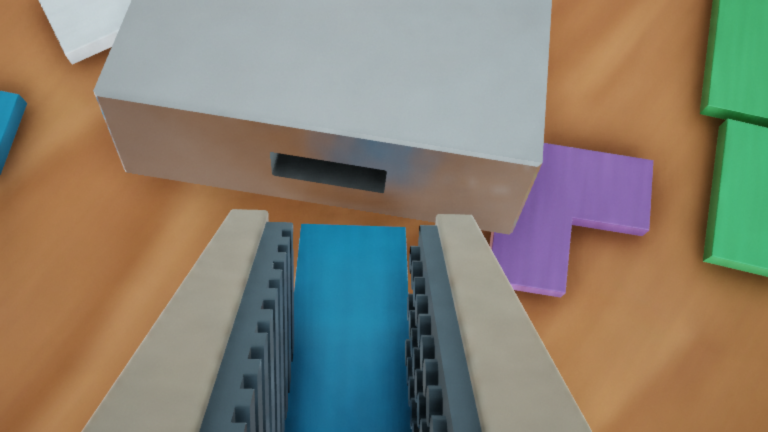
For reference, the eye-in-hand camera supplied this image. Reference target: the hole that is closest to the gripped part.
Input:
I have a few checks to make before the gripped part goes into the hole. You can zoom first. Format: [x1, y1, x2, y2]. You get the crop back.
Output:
[170, 42, 560, 432]
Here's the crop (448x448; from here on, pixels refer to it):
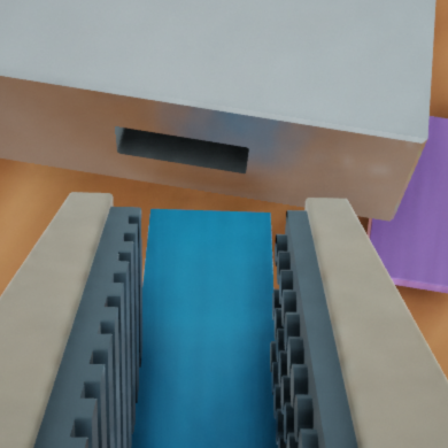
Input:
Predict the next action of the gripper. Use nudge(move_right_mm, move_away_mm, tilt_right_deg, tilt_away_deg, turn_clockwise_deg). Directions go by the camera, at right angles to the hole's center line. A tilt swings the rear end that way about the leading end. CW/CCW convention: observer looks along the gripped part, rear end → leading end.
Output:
nudge(-5.2, -5.6, -6, 20, 2)
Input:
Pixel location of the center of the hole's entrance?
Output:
[181, 150]
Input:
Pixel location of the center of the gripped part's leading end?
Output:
[210, 223]
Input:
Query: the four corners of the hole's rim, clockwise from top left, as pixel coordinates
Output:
[114, 126], [249, 147], [245, 174], [117, 153]
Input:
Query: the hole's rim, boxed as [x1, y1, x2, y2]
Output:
[114, 126, 249, 174]
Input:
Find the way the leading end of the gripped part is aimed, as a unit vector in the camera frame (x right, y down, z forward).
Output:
[-0.01, -0.66, 0.75]
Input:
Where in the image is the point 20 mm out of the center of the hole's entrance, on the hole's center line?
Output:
[149, 299]
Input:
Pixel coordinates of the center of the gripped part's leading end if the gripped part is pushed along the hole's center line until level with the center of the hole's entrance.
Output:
[218, 182]
